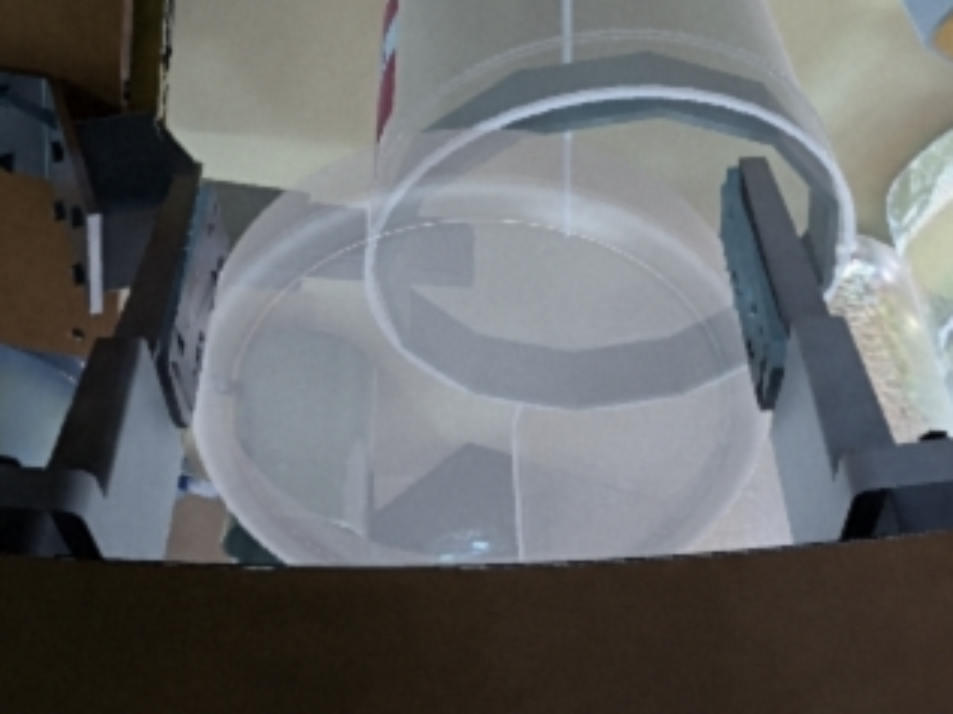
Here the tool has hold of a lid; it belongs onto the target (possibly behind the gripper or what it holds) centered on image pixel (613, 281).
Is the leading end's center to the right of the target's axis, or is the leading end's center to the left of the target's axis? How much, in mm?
26 mm left
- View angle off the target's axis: 52°
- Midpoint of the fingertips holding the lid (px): (470, 210)
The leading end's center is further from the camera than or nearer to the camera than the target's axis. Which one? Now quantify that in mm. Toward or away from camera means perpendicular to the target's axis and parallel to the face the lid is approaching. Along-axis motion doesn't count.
4 mm nearer
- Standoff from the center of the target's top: 21 mm
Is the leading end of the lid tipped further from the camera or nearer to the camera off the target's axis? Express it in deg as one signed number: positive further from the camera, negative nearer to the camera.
17
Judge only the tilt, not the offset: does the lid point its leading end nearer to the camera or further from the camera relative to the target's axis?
Further
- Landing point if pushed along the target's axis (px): (475, 282)
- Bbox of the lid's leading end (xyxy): [208, 128, 751, 558]
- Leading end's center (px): (479, 372)
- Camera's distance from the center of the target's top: 23.1 cm
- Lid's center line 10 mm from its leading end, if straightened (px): (482, 420)
